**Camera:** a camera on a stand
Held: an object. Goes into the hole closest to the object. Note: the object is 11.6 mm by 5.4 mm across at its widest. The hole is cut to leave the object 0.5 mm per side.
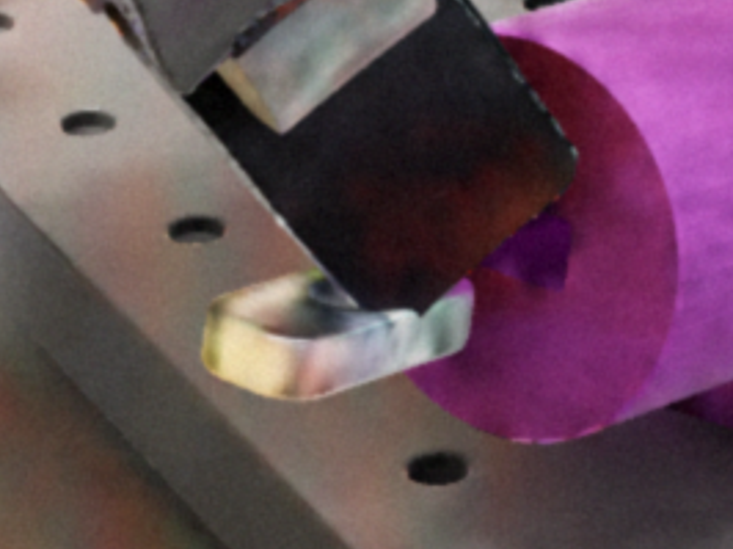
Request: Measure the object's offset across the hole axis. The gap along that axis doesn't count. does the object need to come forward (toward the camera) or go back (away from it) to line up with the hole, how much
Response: forward, 0.8 mm
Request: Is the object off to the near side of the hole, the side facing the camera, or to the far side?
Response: far
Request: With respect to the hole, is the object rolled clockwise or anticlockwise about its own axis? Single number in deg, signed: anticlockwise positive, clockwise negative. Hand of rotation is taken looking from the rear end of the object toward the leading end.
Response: -2
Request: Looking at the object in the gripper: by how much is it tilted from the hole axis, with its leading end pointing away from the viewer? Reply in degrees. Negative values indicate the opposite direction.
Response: 0
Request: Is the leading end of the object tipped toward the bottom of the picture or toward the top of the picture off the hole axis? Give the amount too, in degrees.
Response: 0 deg
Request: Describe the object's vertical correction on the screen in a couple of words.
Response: Move it up
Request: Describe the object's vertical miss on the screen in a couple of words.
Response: Too far down
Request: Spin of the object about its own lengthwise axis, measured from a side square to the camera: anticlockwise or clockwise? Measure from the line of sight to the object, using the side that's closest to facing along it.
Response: clockwise
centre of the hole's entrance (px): [508, 237]
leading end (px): [435, 293]
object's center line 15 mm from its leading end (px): [322, 329]
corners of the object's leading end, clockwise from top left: [392, 245], [486, 282], [477, 342], [384, 305]
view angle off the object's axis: 40 deg
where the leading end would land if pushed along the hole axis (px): [510, 268]
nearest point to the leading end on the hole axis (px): [432, 262]
